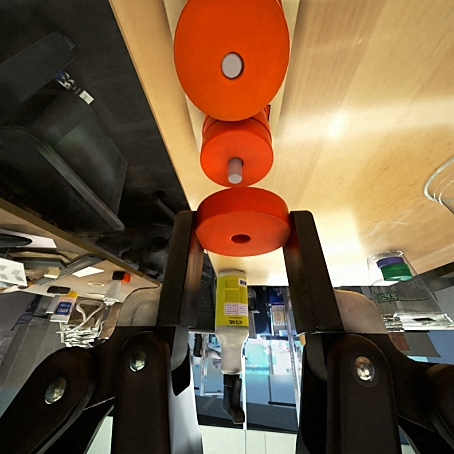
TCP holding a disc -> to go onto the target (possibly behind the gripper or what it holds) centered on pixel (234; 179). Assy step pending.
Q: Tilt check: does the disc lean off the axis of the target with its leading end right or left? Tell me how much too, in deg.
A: 0°
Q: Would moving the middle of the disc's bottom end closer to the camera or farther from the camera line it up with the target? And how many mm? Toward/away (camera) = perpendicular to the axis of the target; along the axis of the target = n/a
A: 2 mm farther
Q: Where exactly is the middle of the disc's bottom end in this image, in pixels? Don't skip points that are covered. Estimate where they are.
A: (241, 216)
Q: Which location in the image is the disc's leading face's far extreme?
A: (241, 237)
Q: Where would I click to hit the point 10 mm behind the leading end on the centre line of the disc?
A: (242, 238)
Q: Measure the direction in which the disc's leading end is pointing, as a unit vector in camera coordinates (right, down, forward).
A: [0.01, -0.86, 0.51]
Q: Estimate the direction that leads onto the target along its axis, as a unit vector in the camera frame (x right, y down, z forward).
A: [0.02, -0.87, 0.50]
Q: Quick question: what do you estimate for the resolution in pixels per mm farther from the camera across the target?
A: 1.5
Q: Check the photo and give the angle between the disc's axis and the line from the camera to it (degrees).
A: 56
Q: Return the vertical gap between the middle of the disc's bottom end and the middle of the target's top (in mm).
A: 23
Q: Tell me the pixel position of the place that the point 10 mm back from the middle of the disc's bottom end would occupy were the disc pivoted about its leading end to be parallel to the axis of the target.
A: (242, 238)
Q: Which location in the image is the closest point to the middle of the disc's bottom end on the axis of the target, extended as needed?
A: (235, 220)
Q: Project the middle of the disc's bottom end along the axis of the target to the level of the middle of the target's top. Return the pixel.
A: (240, 175)
